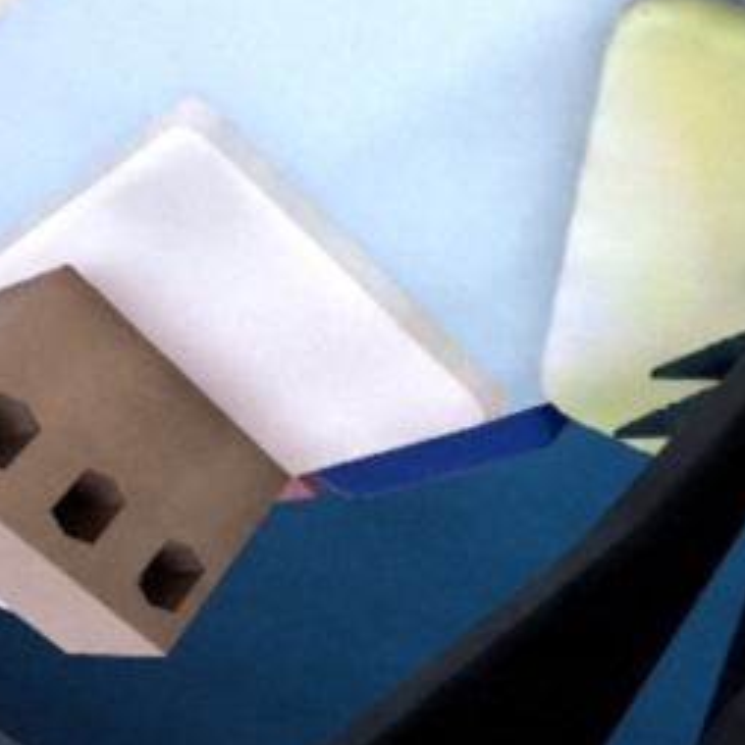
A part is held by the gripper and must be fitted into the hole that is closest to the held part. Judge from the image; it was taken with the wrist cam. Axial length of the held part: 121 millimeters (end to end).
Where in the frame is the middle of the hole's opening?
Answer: (89, 506)
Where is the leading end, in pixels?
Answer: (635, 402)
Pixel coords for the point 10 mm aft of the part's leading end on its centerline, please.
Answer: (687, 394)
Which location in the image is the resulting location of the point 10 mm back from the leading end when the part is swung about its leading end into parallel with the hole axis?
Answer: (699, 393)
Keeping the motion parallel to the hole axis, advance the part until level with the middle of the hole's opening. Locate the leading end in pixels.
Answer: (87, 482)
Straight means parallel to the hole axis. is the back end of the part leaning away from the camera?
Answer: no
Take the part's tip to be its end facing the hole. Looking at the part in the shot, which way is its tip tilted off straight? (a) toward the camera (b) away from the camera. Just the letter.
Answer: b
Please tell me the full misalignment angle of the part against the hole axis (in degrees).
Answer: 12.0°
